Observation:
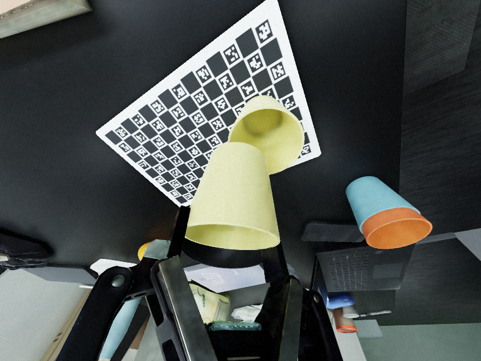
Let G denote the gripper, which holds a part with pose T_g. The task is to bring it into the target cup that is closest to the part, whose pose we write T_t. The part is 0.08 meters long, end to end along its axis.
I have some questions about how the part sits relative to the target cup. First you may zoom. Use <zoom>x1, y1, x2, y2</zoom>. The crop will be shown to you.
<zoom>130, 80, 320, 270</zoom>
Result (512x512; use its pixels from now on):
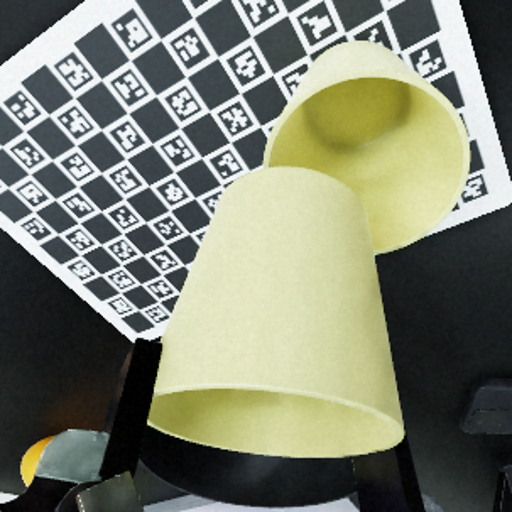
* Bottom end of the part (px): (292,218)
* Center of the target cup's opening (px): (364,176)
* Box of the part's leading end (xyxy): [219, 163, 367, 259]
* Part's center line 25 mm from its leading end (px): (286,272)
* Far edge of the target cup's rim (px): (359,252)
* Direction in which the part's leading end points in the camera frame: [0.08, -0.84, 0.54]
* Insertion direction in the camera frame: [0.05, -0.65, 0.76]
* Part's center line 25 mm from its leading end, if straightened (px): (288,258)
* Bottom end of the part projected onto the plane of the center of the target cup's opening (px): (294,205)

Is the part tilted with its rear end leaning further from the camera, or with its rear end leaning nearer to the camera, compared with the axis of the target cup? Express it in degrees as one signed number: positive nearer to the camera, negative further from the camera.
-17

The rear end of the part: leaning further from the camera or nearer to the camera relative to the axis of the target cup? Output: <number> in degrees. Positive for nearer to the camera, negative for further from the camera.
-17

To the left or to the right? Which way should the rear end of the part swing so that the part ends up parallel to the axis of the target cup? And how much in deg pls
3 degrees right

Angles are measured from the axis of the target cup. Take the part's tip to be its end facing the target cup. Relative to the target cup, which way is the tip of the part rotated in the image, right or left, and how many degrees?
Right, 3 degrees

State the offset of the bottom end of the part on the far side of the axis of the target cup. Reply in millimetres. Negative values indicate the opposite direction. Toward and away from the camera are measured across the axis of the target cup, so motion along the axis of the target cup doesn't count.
+12.9
